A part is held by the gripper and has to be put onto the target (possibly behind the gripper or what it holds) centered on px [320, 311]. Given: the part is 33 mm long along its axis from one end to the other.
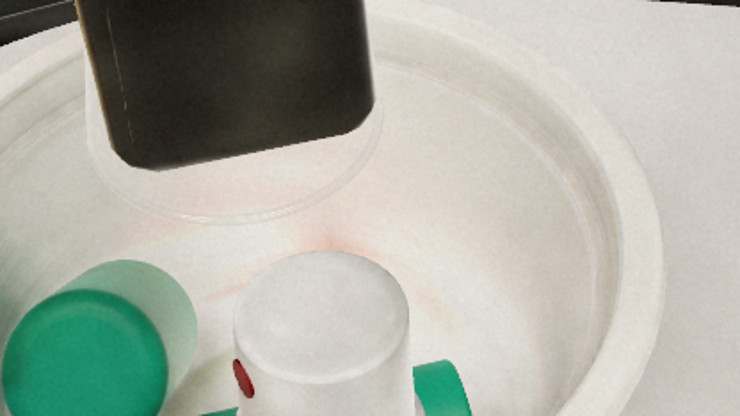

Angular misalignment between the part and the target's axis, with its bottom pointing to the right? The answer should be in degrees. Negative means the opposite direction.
-1

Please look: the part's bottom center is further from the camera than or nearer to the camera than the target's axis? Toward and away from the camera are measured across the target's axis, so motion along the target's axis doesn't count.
further

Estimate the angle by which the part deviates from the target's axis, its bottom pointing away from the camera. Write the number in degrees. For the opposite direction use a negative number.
-1

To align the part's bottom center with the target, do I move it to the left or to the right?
right
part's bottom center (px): (235, 121)
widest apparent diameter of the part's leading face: 299 px
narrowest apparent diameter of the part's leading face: 200 px
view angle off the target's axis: 41°
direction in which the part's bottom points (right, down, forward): [0.02, 0.79, 0.61]
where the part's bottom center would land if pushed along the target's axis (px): (255, 295)
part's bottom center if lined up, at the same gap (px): (306, 137)
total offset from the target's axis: 7.0 mm
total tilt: 1°
